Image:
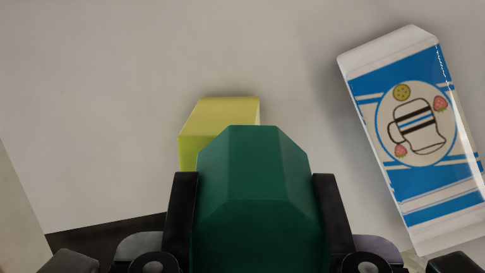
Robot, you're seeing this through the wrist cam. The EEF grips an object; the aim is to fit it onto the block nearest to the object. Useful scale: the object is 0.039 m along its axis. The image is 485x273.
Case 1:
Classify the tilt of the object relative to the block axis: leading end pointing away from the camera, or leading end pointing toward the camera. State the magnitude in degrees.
Toward, 10°
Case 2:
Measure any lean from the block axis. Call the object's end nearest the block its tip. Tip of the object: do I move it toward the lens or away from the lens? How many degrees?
Away from the lens, 10°
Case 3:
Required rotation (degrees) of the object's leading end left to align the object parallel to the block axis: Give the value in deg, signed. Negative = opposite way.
-7
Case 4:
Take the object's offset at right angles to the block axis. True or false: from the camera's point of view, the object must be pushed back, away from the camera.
True
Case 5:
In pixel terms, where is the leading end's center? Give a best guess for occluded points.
(252, 172)
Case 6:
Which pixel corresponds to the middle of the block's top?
(216, 171)
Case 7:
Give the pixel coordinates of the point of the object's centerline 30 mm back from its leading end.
(255, 230)
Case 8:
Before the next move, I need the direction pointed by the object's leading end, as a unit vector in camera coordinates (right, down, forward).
[-0.02, -0.51, 0.86]
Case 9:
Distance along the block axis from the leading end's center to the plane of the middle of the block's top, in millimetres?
22 mm
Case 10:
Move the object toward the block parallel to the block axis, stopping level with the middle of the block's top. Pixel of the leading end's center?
(255, 148)
